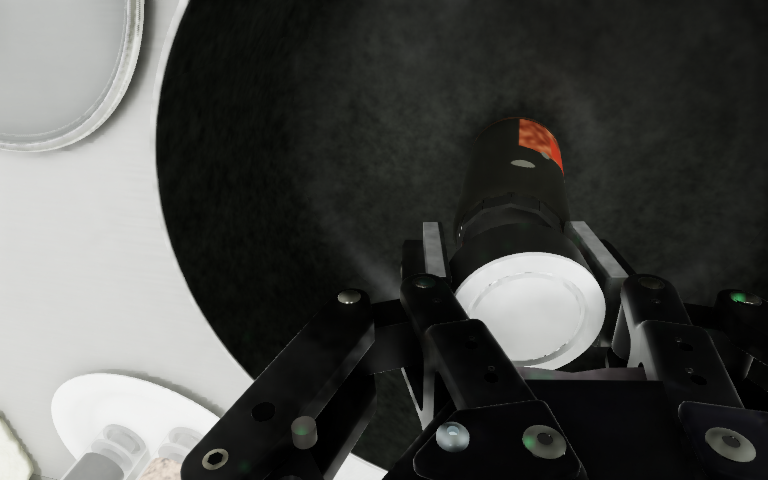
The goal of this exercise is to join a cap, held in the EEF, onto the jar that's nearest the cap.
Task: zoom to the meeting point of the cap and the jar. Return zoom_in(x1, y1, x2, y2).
zoom_in(400, 100, 650, 350)
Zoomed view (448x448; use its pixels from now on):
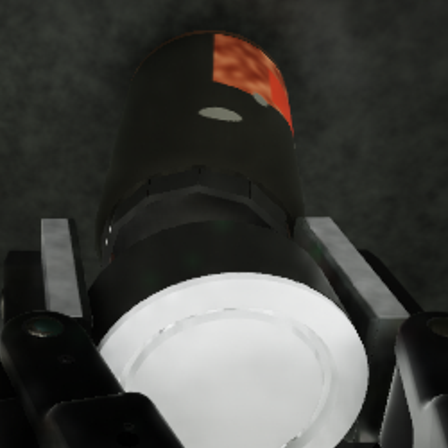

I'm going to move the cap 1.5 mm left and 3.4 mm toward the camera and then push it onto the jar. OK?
No. That move goes the wrong way. Swing the cap's rear end 12° left, pivoting on its leading end. Shift the cap 1.5 mm left and 3.4 mm away from the camera. Then push it straight on.
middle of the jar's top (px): (195, 269)
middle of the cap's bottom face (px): (202, 329)
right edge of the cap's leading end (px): (331, 322)
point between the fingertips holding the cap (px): (177, 264)
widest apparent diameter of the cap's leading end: 258 px
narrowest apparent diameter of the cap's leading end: 201 px
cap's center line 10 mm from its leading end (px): (215, 368)
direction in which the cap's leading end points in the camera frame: [0.03, -0.51, 0.86]
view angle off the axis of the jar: 33°
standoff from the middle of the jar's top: 23.5 mm
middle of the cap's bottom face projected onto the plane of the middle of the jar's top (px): (205, 254)
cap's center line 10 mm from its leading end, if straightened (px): (200, 368)
